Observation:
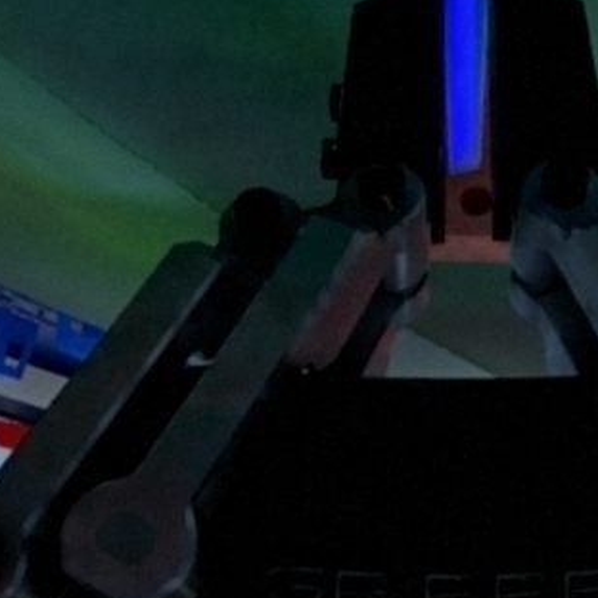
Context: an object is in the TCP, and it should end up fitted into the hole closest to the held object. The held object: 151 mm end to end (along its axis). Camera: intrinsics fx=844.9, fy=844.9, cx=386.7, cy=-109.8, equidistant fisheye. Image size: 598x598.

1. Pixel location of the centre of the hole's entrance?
[476, 201]
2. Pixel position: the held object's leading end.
[464, 170]
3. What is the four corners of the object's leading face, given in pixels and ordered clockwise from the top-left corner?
[449, 172], [478, 165], [479, 169], [450, 176]
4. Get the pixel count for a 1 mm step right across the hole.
3.5
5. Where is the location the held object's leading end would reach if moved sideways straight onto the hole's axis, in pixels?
[479, 192]
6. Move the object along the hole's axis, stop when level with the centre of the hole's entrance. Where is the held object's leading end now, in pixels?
[461, 180]
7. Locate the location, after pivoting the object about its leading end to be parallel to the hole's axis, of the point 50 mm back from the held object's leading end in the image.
[489, 86]
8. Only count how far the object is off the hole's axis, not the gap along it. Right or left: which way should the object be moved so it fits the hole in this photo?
right
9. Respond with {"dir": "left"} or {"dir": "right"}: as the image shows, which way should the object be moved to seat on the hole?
{"dir": "right"}
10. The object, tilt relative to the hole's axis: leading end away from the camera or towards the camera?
away
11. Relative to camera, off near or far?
Far
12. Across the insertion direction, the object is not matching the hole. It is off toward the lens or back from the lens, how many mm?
Back from the lens, 5 mm.
